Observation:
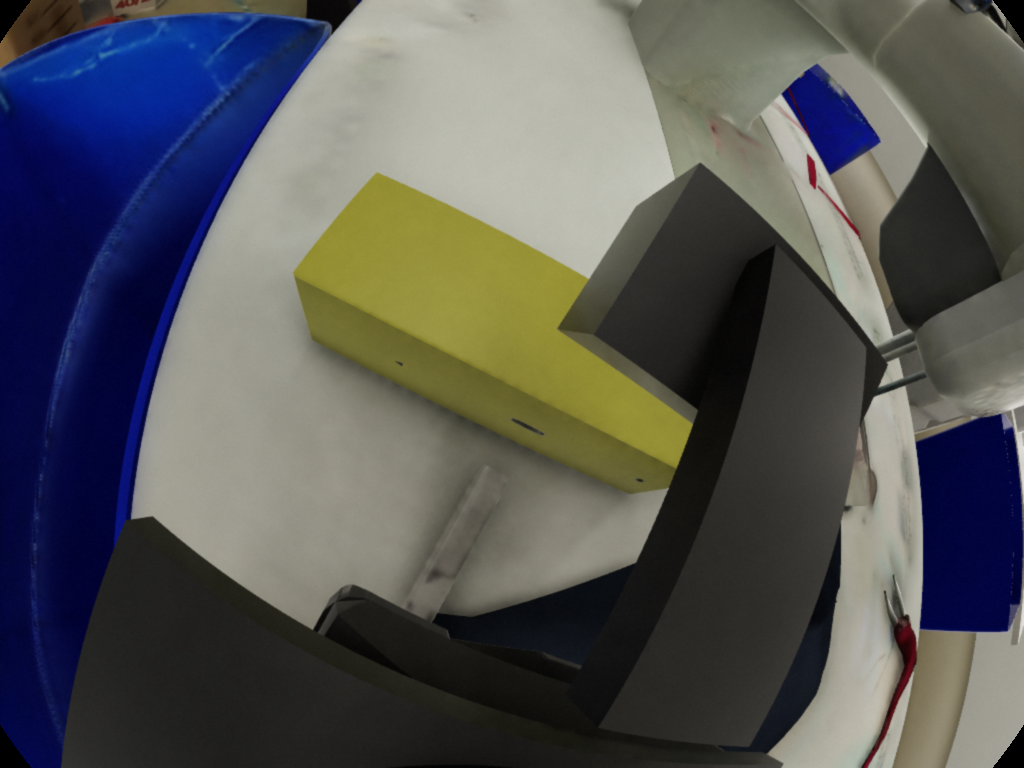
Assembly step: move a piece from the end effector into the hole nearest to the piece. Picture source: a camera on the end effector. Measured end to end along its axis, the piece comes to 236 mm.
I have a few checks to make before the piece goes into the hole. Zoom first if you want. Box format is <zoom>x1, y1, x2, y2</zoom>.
<zoom>390, 390, 630, 630</zoom>
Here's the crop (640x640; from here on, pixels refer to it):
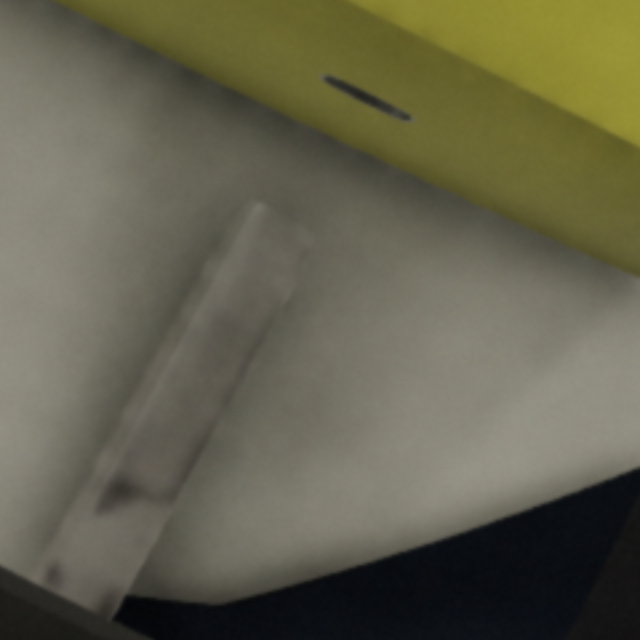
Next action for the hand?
Tilt the piece's tail end 6 degrees right and 2 degrees toward the camera, pivoting on its leading end. Move the piece 4.6 mm right and 2.7 mm toward the camera. Then guide it straight in.
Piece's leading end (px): [281, 215]
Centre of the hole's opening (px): [367, 98]
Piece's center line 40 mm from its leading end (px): [132, 488]
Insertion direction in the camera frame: [0.36, -0.84, 0.40]
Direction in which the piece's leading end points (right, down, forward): [0.46, -0.82, 0.35]
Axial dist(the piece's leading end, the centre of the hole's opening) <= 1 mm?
No
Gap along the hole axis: 18.2 mm
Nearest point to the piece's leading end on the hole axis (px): [317, 225]
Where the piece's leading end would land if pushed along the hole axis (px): [332, 91]
